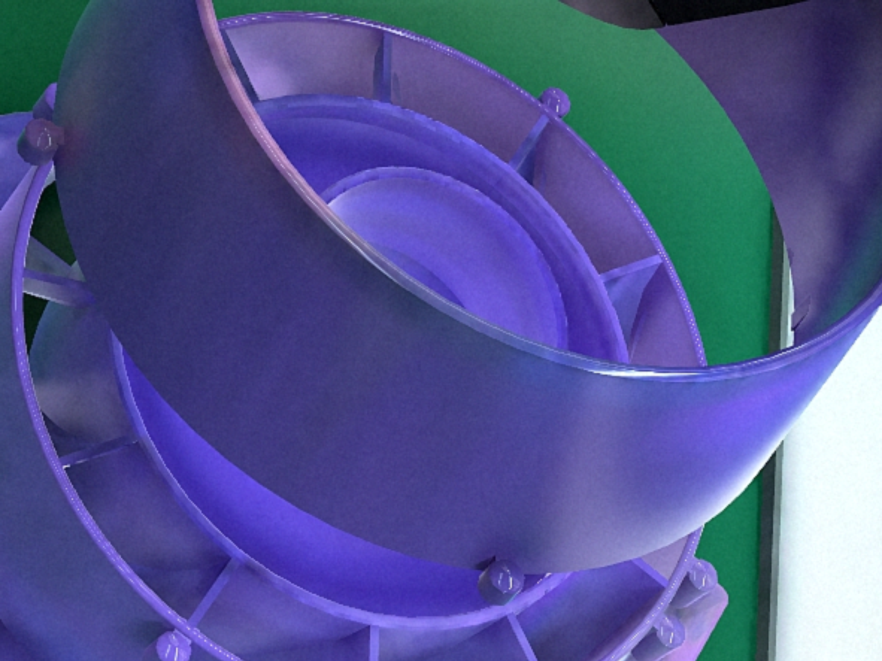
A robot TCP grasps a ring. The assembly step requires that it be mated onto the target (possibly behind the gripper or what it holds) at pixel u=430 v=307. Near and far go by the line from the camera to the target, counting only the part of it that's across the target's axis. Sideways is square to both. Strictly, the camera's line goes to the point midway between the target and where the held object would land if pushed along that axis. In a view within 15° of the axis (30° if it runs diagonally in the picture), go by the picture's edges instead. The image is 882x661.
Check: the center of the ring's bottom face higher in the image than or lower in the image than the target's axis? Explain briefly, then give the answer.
Leading end at x=444, y=210, target at x=430, y=307
Gap along the axis ≈ 14.3 mm
Pushed straight on, it lands at x=405, y=249
Its miss has a component of 59.4 px up in the image
Scale that way ≈ 6.31 px/mm
Offset = 59.4 / 6.31 = 9.4 mm
=> Higher
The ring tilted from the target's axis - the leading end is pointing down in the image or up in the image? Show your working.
Leading end at x=444, y=210
30 mm back along its center line: x=523, y=100
If it were straight, that would be at x=534, y=123
The difference has a component of 24.3 px up in the image
At about 6.77 px/mm, that's 24.3 / 6.77 = 3.6 mm
Its back end leans asin(3.6 / 30) = 7° that way, so its leading end points down in the image
=> Down
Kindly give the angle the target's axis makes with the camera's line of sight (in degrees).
37
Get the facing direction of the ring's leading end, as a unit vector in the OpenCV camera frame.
[-0.40, 0.51, 0.76]
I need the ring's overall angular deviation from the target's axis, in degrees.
8
